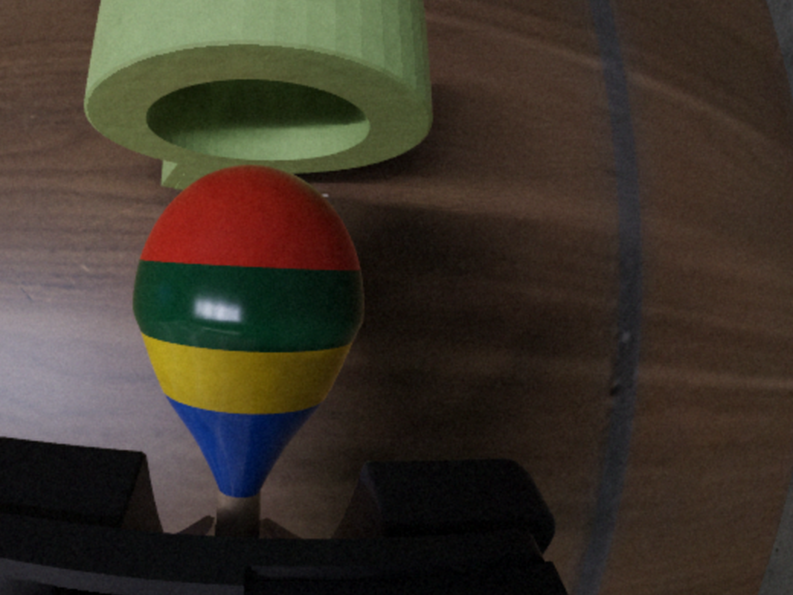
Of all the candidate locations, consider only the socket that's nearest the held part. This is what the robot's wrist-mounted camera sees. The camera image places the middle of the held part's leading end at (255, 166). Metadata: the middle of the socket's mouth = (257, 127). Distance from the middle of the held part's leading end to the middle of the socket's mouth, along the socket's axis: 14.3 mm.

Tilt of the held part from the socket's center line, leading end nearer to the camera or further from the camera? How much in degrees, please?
7° nearer
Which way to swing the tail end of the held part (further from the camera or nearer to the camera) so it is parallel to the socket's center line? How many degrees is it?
7° nearer
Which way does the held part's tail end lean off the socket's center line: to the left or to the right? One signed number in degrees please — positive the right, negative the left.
0
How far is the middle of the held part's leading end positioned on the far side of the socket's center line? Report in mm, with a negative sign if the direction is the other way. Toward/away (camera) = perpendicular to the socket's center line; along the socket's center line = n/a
-9.5
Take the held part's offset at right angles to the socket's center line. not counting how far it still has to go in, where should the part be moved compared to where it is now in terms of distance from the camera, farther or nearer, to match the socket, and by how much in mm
farther, 9.5 mm
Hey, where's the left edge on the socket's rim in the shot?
(147, 125)
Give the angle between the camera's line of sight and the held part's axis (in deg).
81
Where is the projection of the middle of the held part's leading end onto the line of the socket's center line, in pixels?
(255, 175)
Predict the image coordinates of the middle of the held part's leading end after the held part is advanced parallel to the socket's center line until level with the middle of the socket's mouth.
(257, 114)
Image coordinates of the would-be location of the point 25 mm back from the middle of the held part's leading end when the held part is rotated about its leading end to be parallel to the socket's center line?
(250, 262)
